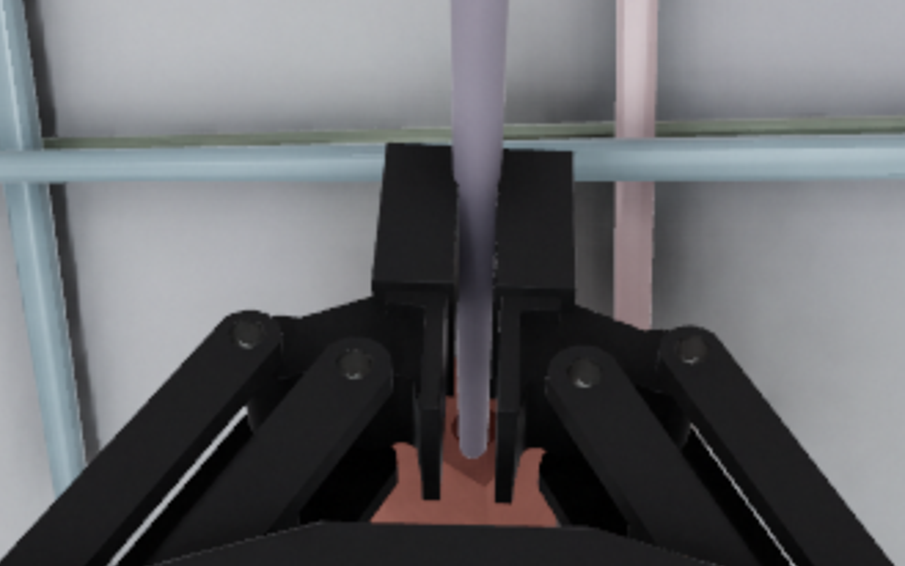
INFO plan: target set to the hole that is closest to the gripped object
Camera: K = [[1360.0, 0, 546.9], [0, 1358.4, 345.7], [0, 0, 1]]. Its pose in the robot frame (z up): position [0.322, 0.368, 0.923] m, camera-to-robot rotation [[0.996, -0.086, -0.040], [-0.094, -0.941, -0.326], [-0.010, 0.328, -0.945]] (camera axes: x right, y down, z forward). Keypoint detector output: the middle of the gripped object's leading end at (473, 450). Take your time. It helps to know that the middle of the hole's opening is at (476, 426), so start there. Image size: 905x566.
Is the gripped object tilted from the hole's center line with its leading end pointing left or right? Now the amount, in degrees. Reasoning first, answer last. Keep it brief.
Leading end at (473, 450)
50 mm back along its center line: (477, 171)
If it were straight, that would be at (445, 170)
The difference has a component of 31.3 px right
At about 9.85 px/mm, that's 31.3 / 9.85 = 3.2 mm
Its tail end leans asin(3.2 / 50) = 4° that way, so its leading end points left
So: 4° left

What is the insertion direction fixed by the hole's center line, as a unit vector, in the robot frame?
[-0.07, -0.85, -0.53]

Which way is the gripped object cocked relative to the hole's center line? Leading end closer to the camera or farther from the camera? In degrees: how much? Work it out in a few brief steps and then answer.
If it were straight, the gripped object would be seen about 35° from end-on
It's seen about 35° from end-on
Its tail end leans 35 - 35 = 0°
So: 0°

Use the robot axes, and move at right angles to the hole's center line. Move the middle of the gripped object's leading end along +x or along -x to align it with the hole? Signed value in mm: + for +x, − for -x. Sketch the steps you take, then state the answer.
Move right ≈ 0.8 mm, along [1.00, -0.02, -0.10]
Move farther from the camera ≈ 5.4 mm, along [-0.07, 0.53, -0.84]
x: 0.8 × 1.0 + 5.4 × -0.07 = 0.4 mm
So: 0.4

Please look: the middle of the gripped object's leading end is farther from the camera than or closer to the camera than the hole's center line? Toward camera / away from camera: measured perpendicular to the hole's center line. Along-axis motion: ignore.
closer

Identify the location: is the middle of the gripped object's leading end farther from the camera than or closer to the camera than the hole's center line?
closer

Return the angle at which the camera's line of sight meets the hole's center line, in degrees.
36

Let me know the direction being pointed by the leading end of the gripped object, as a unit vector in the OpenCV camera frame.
[-0.05, 0.63, 0.78]

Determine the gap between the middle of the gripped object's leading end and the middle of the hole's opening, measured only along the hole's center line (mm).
2.1

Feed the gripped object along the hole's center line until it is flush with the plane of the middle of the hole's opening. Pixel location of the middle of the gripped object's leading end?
(473, 460)

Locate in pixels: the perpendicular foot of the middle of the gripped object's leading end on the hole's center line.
(475, 417)
